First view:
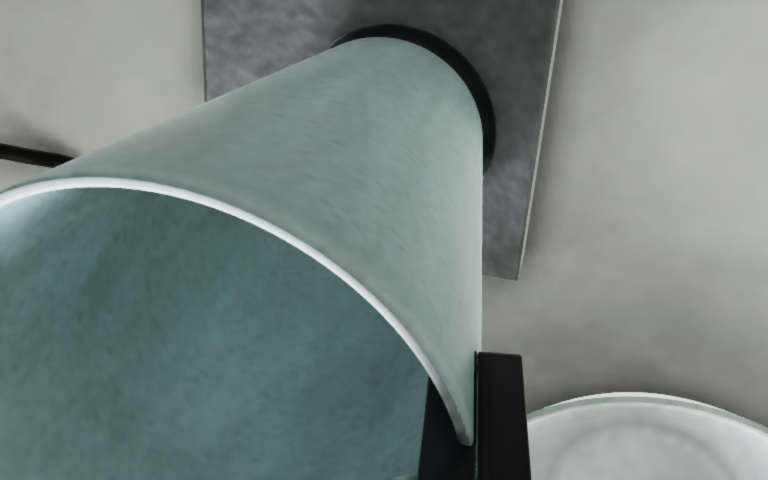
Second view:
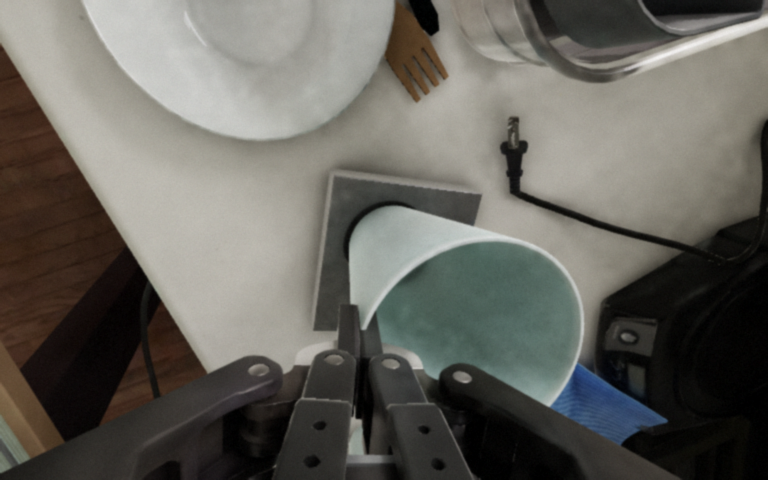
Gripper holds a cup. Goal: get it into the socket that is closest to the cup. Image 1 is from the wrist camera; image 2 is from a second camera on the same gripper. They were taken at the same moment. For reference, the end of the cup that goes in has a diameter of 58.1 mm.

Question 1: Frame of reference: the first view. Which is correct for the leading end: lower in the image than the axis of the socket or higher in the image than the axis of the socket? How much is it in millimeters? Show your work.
Leading end at [385, 132], socket at [392, 130]
Gap along the axis ≈ 3.7 mm
Pushed straight in, it lands at [389, 129]
Its miss has a component of 0.6 px up in the image
Scale that way ≈ 3.34 px/mm
Offset = 0.6 / 3.34 = 0.2 mm
So: Higher, 0.2 mm

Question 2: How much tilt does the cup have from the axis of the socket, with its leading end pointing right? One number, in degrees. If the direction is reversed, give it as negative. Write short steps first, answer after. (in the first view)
Leading end at [385, 132]
50 mm back along its center line: [334, 210]
If it were straight, that would be at [330, 194]
The difference has a component of 4.1 px right
At about 4.13 px/mm, that's 4.1 / 4.13 = 1.0 mm
Its rear end leans asin(1.0 / 50) = 1° that way, so its leading end points left
So: -1

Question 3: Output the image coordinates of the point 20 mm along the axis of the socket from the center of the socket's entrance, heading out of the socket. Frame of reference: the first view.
[373, 151]

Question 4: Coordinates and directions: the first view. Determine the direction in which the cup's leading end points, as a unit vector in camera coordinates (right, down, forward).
[0.24, -0.48, 0.85]

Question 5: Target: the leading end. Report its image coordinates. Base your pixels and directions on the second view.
[390, 246]

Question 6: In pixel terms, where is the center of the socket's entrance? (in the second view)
[387, 244]

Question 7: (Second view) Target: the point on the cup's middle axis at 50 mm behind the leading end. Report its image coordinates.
[412, 274]

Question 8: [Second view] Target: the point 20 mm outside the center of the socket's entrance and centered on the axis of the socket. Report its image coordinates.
[395, 256]

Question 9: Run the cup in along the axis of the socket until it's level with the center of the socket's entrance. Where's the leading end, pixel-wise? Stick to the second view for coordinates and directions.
[389, 244]

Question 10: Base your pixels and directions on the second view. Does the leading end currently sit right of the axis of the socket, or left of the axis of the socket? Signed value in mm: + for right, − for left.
+0.9

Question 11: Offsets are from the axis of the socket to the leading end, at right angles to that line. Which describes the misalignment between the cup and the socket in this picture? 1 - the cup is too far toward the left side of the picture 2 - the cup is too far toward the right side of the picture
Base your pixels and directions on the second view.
2
